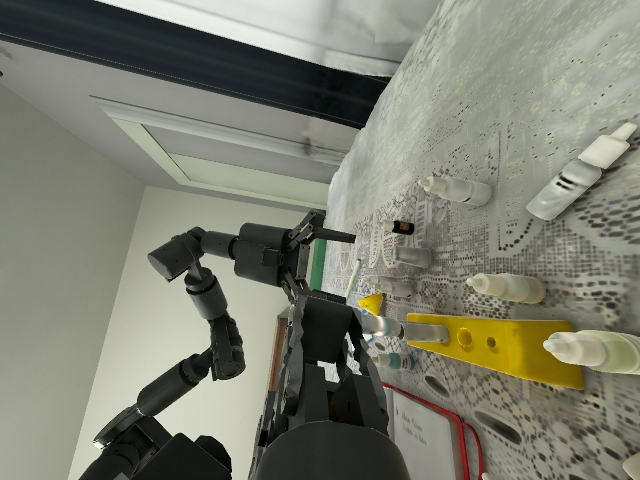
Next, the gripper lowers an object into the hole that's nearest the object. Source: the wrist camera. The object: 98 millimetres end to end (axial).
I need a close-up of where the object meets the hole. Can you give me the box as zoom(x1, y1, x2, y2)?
zoom(330, 230, 530, 430)
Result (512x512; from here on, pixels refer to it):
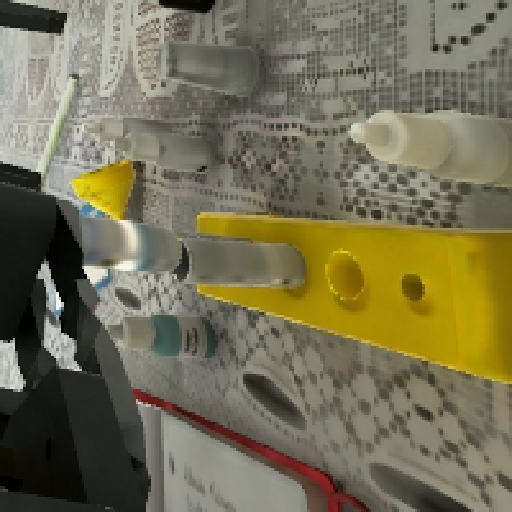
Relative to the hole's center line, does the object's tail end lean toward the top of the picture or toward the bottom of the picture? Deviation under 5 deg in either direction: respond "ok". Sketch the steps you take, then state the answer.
Leading end at [171, 250]
30 mm back along its center line: [97, 242]
If it were straight, that would be at [91, 243]
The difference has a component of 1.6 px toward the top of the picture
At about 3.13 px/mm, that's 1.6 / 3.13 = 0.5 mm
Its tail end leans asin(0.5 / 30) = 1° that way, so its leading end points toward the bottom of the picture
Final answer: ok
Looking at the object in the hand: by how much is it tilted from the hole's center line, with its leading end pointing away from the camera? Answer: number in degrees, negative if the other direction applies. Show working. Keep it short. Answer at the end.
If it were straight, the object would be seen about 61° from end-on
It's seen about 52° from end-on
Its tail end leans 61 - 52 = 9° nearer to the camera, so its leading end points further from the camera
Final answer: 9
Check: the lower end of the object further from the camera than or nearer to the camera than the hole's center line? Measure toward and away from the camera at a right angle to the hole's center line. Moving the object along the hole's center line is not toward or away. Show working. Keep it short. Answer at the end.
Leading end at [171, 250], hole at [343, 275]
Gap along the axis ≈ 66.2 mm
Pushed straight in, it lands at [336, 266]
Its miss has a component of 6.4 px further from the camera
Scale that way ≈ 2.13 px/mm
Offset = 6.4 / 2.13 = 3.0 mm
Final answer: further
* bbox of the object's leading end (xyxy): [159, 231, 184, 271]
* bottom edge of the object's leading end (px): [171, 271]
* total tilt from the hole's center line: 9 deg
